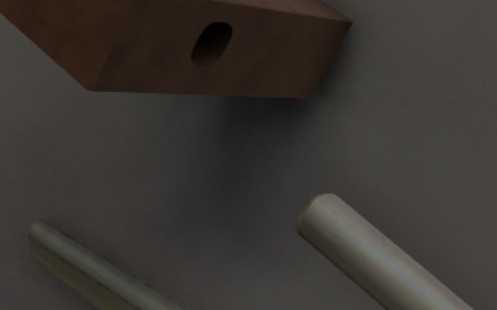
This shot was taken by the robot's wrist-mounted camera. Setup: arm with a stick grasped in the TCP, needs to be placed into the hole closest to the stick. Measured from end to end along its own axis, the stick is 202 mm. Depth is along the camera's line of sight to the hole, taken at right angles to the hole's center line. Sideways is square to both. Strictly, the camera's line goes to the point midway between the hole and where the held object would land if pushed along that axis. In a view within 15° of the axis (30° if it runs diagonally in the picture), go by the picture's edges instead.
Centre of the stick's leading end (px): (312, 210)
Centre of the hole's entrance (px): (212, 44)
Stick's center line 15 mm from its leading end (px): (399, 282)
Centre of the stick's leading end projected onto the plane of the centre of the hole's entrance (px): (171, 93)
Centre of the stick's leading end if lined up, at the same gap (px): (358, 155)
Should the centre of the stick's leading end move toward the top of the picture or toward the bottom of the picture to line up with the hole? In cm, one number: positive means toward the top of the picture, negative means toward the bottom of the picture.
0.93
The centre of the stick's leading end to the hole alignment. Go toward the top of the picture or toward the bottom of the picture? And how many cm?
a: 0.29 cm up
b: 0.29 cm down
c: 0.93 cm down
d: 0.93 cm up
d
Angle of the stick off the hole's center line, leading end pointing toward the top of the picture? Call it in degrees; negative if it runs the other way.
0
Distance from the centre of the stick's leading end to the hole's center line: 0.93 cm
